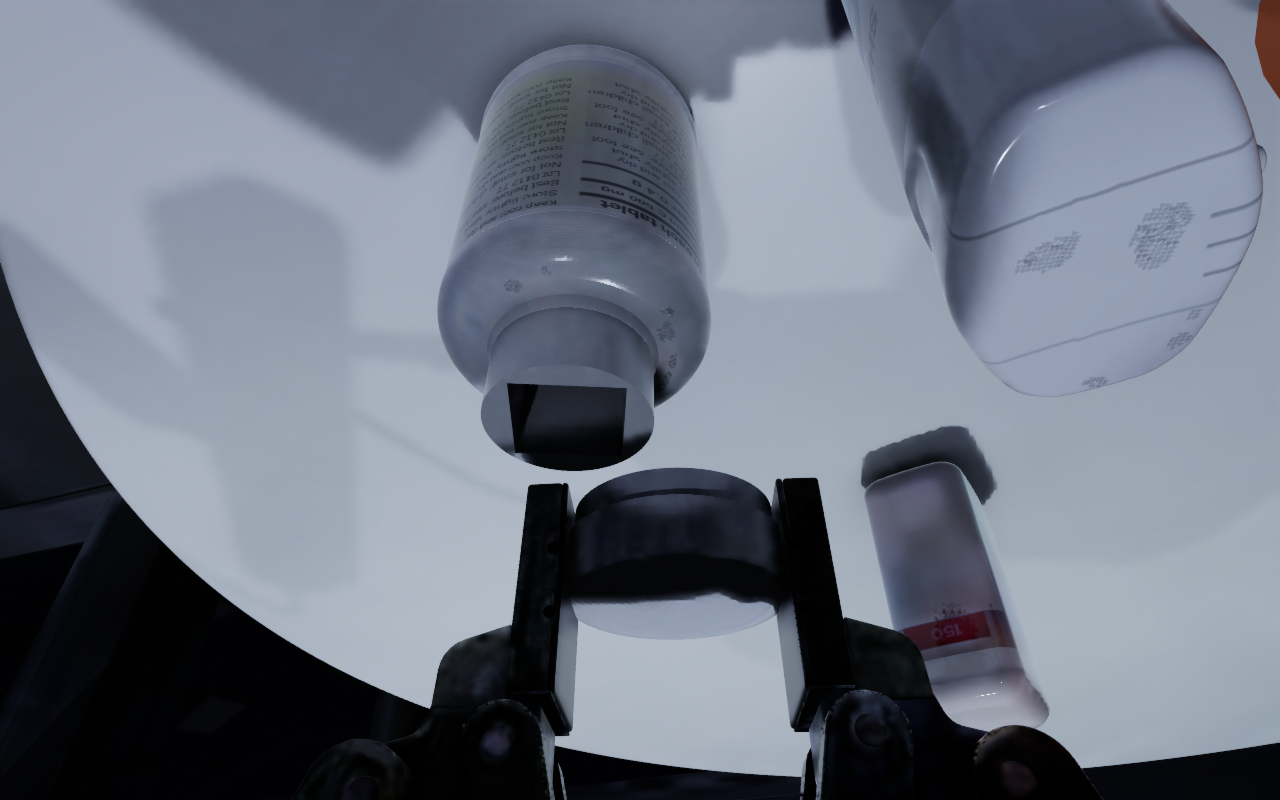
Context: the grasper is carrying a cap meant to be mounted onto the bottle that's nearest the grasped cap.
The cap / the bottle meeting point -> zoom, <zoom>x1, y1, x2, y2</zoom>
<zoom>370, 230, 890, 750</zoom>
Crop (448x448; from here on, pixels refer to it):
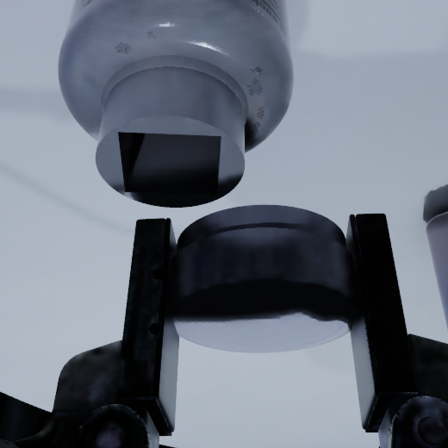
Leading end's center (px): [261, 248]
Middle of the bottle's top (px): [170, 165]
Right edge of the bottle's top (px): [245, 167]
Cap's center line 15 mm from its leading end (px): [263, 314]
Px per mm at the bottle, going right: 4.6
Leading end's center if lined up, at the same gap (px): [166, 217]
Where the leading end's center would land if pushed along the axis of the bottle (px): [259, 198]
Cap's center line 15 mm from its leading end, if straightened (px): [262, 312]

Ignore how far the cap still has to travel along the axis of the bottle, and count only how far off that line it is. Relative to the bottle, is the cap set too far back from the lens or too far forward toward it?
Too far back from the lens, 11.4 mm.

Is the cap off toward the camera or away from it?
away

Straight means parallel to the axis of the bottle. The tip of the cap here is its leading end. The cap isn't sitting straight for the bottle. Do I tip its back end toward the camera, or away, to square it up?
Toward

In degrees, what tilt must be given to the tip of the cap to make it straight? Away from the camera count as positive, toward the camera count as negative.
+3°
